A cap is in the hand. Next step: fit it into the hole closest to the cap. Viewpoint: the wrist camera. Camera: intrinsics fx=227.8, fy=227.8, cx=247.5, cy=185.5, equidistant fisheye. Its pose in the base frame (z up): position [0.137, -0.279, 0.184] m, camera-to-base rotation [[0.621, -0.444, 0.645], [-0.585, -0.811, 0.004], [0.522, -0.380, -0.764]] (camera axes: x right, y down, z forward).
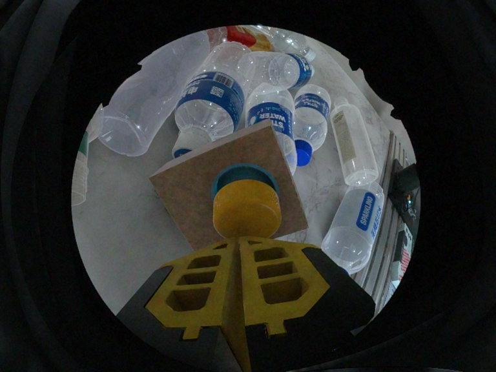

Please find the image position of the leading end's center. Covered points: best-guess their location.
[246, 205]
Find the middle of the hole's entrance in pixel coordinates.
[244, 195]
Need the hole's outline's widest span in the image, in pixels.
62
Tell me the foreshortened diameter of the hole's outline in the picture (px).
55
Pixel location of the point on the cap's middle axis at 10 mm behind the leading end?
[247, 221]
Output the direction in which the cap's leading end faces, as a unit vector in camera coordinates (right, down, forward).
[-0.05, -0.63, 0.78]
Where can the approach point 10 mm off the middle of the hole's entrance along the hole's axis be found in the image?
[242, 205]
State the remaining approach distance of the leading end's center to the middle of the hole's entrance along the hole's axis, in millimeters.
14 mm
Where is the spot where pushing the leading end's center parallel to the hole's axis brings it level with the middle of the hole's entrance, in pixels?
[248, 192]
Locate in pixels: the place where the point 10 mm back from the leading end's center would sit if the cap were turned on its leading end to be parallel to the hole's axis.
[244, 216]
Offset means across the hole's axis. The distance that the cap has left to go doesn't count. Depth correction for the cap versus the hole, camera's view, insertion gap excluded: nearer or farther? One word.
farther
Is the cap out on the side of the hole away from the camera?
No
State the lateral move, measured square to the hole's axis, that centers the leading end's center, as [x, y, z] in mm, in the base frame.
[-1.4, -0.3, -2.5]
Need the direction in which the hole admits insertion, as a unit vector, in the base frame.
[0.82, 0.29, -0.50]
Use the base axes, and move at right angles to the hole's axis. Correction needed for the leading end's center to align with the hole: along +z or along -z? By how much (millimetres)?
2 mm -z
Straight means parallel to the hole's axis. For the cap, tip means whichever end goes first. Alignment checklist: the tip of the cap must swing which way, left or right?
right
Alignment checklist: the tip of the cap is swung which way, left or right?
left
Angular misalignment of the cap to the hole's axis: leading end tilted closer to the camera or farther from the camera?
closer
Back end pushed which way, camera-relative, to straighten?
Toward the camera.
